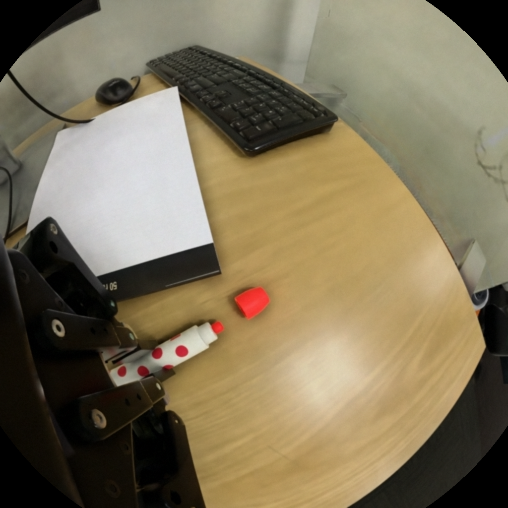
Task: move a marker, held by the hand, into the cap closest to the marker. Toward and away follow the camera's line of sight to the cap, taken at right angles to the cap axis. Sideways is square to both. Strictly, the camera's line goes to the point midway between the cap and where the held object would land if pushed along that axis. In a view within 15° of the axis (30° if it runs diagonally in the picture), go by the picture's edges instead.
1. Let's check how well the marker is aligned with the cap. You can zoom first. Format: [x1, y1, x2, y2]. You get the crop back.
[170, 250, 310, 390]
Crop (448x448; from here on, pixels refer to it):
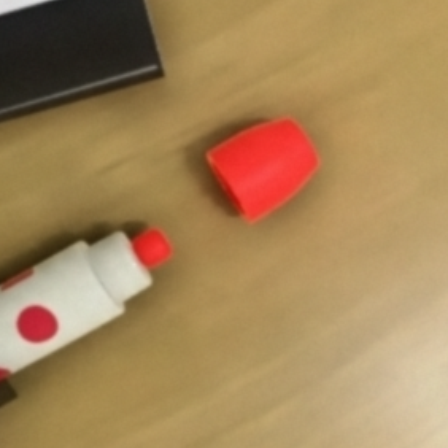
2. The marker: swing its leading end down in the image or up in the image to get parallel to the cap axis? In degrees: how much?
0 degrees
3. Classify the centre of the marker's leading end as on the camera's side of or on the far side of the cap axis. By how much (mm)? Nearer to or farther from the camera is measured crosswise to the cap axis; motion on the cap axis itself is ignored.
Hard to tell from this view: probably between 11.0 mm to the camera's side and 6.0 mm to the far side. I'd look again from closer, or from another side.
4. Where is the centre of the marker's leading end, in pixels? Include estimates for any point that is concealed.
(166, 239)
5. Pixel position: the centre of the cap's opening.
(228, 188)
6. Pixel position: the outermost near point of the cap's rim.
(230, 186)
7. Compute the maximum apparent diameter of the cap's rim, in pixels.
63 px
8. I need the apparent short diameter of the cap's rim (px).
5 px
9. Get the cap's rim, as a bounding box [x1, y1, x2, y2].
[211, 161, 245, 215]
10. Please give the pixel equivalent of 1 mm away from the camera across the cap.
0.4
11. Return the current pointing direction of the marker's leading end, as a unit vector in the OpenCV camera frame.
[0.84, -0.48, 0.27]
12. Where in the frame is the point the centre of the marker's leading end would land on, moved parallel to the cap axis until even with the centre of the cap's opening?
(235, 197)
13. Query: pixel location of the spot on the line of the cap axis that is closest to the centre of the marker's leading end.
(160, 229)
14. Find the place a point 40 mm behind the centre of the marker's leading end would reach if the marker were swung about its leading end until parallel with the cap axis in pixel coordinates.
(2, 332)
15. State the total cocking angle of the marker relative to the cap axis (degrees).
0 degrees
